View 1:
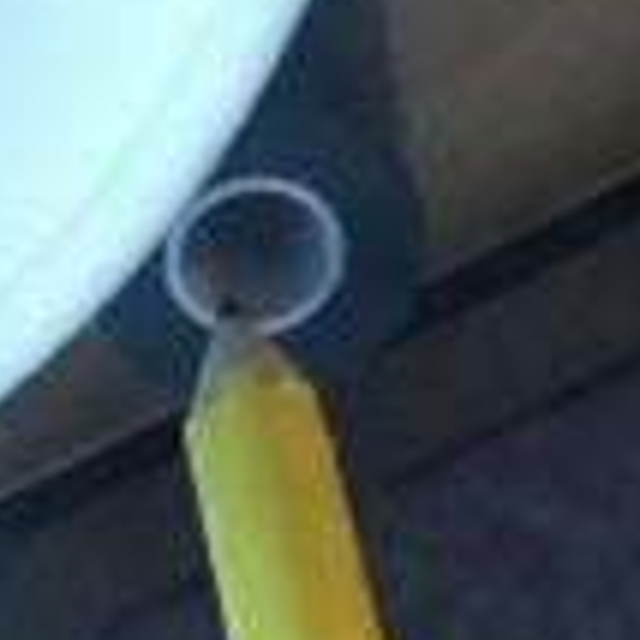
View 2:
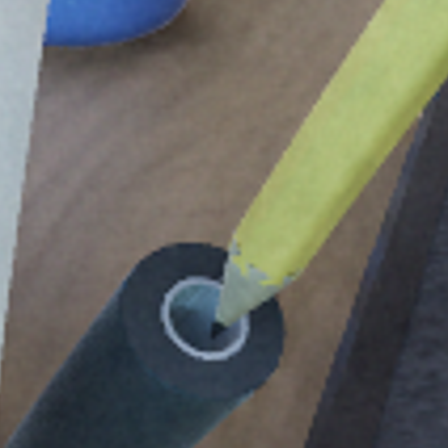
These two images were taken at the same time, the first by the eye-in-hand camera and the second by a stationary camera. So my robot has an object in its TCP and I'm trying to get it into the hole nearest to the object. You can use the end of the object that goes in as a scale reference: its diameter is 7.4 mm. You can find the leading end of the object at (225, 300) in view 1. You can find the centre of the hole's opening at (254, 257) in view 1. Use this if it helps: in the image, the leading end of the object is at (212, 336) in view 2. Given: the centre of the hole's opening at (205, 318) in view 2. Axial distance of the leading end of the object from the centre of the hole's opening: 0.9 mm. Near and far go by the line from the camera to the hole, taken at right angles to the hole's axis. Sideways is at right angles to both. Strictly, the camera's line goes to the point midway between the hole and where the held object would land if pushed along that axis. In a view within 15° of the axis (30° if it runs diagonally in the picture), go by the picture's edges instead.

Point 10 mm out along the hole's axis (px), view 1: (266, 356)
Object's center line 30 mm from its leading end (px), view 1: (285, 556)
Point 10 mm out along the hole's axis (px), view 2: (243, 277)
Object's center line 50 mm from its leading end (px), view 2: (428, 23)
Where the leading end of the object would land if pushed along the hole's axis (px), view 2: (209, 340)
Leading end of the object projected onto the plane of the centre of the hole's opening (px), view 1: (224, 291)
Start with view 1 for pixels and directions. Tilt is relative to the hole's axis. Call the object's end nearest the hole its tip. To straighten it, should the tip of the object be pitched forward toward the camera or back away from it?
The tip should be pitched forward toward the camera.
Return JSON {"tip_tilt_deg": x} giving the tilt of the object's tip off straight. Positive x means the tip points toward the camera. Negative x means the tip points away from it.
{"tip_tilt_deg": -6}
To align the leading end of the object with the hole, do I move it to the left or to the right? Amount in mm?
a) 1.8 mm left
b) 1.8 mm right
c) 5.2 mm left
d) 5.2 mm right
b
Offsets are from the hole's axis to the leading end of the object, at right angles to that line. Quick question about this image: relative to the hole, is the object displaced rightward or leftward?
It's displaced leftward.
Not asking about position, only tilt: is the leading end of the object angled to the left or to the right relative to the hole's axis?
Left
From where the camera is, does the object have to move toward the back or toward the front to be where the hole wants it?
front
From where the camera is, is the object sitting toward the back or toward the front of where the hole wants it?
back
